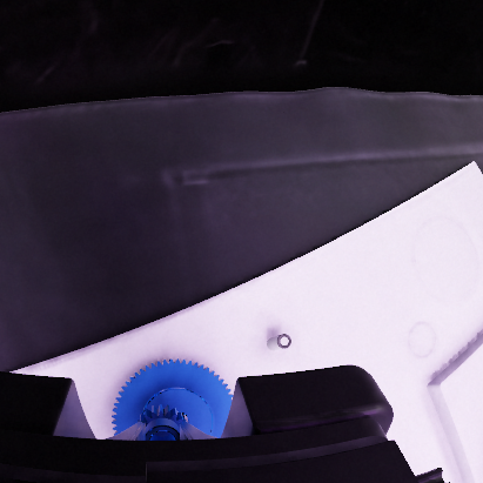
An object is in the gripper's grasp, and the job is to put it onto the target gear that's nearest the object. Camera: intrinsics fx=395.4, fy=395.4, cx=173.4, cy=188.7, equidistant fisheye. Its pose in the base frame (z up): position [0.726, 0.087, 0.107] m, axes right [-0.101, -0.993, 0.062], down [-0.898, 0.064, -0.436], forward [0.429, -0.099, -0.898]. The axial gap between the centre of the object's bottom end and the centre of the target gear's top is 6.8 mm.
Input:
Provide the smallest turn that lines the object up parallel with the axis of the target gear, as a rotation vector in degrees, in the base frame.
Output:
[2, 10, 0]
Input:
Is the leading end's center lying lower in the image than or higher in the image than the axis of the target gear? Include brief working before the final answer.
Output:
Leading end at [161, 426], target gear at [177, 422]
Gap along the axis ≈ 6.8 mm
Pushed straight on, it lands at [161, 424]
Its miss has a component of 2.0 px toward the bottom of the picture
Scale that way ≈ 2.04 px/mm
Offset = 2.0 / 2.04 = 1.0 mm
=> Lower
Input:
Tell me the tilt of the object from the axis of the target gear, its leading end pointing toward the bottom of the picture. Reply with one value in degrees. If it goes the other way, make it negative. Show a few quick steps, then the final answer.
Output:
Leading end at [161, 426]
10 mm back along its center line: [162, 434]
If it were straight, that would be at [162, 430]
The difference has a component of 4.0 px toward the bottom of the picture
At about 2.22 px/mm, that's 4.0 / 2.22 = 1.8 mm
Its tail end leans asin(1.8 / 10) = 10° that way, so its leading end points toward the top of the picture
=> -10
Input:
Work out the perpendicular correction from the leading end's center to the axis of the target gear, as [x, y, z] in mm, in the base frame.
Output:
[0.3, -7.4, 0.0]
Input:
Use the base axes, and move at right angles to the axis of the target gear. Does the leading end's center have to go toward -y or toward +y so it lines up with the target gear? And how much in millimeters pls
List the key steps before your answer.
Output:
Move to the right ≈ 7.4 mm, along [-0.10, -0.99, 0.00]
Move toward the bottom of the picture ≈ -1.0 mm, along [-0.99, 0.10, 0.00]
y: 7.4 × -0.99 + -1.0 × 0.1 = -7.4 mm
=> 7.4 mm -y
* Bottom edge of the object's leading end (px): [161, 448]
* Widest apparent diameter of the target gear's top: 72 px
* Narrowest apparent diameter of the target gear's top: 67 px
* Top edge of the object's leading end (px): [161, 404]
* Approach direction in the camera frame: [-0.06, 0.44, 0.90]
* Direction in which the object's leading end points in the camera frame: [-0.05, 0.27, 0.96]
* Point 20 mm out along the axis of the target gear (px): [180, 428]
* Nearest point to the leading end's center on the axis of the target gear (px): [178, 424]
